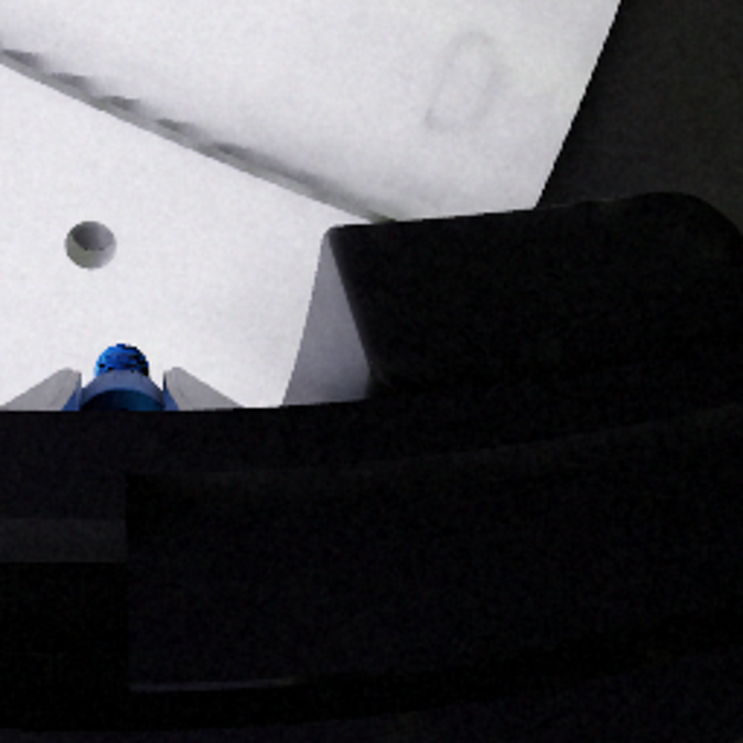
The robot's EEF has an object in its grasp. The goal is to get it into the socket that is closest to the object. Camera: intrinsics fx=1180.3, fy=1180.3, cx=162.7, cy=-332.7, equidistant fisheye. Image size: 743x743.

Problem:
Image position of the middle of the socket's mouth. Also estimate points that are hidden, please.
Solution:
(91, 245)
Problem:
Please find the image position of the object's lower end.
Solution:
(122, 367)
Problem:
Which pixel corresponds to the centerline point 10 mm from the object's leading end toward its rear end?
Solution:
(121, 388)
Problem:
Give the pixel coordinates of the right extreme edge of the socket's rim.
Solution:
(116, 248)
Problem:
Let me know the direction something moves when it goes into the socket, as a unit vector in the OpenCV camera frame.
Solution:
[-0.02, 0.24, 0.97]
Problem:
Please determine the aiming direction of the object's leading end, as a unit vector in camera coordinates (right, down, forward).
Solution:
[-0.03, 0.27, 0.96]
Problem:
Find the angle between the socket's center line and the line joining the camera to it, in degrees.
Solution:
14.5
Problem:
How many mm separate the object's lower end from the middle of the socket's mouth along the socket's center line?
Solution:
Unclear from nearly end-on: probably 23 to 46 mm. A side view would settle it.
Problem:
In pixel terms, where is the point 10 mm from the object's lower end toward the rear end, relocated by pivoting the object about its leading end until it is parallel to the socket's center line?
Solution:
(121, 390)
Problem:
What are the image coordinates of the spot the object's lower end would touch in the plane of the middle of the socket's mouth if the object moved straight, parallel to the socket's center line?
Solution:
(125, 300)
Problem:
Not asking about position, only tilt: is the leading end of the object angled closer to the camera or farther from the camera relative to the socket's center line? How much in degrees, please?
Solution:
2.1° farther
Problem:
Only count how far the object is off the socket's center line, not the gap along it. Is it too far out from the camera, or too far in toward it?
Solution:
Too far out from the camera, 9.8 mm.
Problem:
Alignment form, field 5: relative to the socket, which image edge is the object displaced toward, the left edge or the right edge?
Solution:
Right edge
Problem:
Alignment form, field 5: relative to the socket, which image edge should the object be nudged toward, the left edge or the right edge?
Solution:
Left edge
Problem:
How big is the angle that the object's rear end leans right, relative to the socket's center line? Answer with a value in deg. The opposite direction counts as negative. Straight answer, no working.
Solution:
0.4
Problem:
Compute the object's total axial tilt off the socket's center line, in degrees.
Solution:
2.2
